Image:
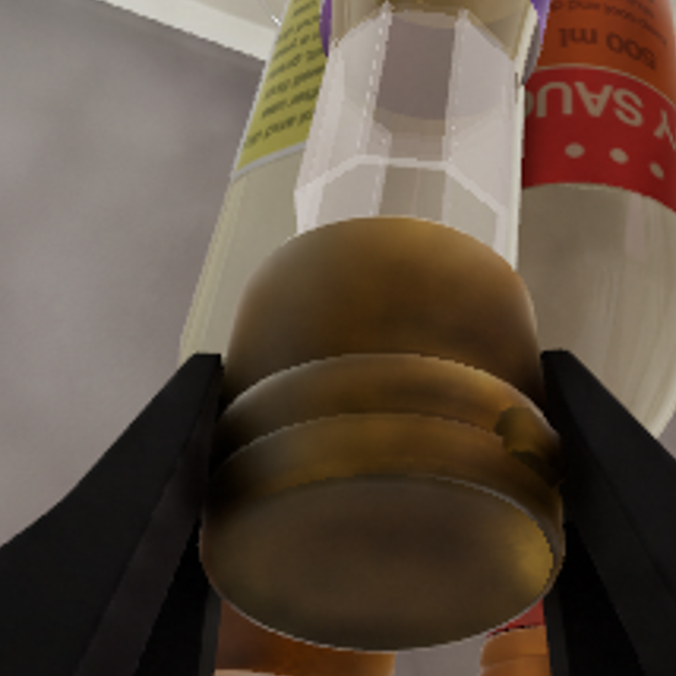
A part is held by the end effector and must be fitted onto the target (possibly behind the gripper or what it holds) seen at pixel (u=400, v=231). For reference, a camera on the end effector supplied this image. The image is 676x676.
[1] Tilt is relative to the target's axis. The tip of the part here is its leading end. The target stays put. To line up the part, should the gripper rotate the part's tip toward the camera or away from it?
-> Rotate the tip 11° toward the camera.
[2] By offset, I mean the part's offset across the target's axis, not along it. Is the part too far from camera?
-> No
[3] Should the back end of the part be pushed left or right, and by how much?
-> Left, 6°
